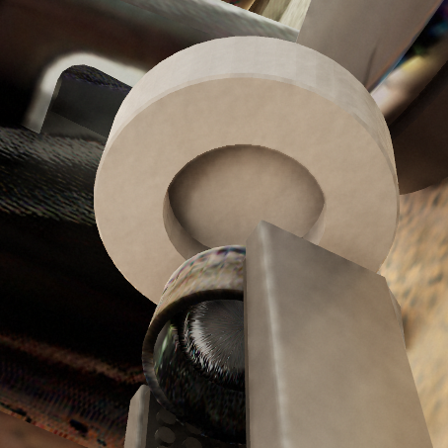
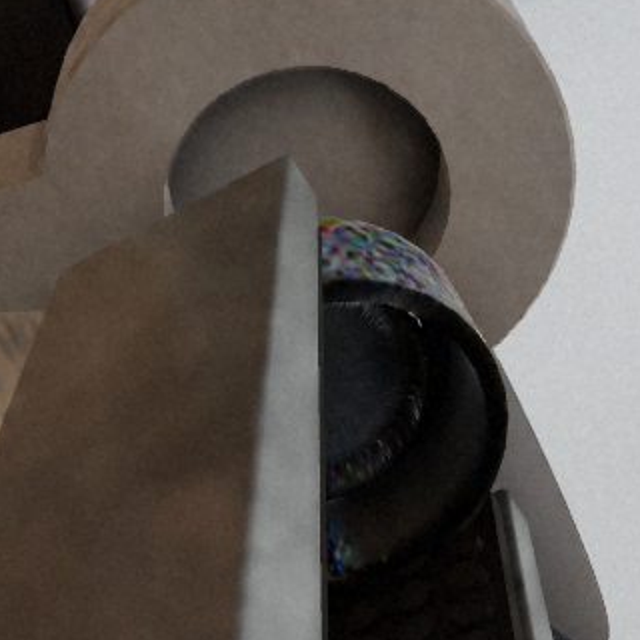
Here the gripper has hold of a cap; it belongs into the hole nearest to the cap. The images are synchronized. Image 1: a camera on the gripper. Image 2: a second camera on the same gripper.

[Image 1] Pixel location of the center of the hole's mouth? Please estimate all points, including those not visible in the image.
[243, 216]

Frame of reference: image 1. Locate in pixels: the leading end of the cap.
[248, 318]

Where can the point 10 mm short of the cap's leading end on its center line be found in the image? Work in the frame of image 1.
[238, 356]

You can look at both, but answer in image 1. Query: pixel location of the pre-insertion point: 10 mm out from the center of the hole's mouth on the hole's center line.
[240, 247]

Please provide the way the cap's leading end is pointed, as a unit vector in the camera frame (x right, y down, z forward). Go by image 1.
[0.22, -0.56, 0.80]

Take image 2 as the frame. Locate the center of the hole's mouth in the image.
[307, 204]

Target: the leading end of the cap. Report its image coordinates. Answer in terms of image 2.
[307, 365]

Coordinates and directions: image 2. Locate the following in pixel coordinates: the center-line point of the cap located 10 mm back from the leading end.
[328, 423]

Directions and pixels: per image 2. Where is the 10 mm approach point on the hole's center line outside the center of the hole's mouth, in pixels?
[312, 247]

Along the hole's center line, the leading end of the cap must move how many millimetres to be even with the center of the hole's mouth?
29.0 mm

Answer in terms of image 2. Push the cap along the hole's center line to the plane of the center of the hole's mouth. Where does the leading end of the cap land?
[292, 218]

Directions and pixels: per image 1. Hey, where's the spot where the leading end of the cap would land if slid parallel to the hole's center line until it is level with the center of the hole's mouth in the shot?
[255, 219]

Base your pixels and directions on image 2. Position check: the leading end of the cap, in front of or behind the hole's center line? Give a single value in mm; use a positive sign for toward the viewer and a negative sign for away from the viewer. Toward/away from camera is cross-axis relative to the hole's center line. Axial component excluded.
-1.5

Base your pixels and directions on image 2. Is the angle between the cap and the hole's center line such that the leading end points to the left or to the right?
left

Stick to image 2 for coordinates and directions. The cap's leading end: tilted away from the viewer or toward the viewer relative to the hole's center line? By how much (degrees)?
away, 3 degrees
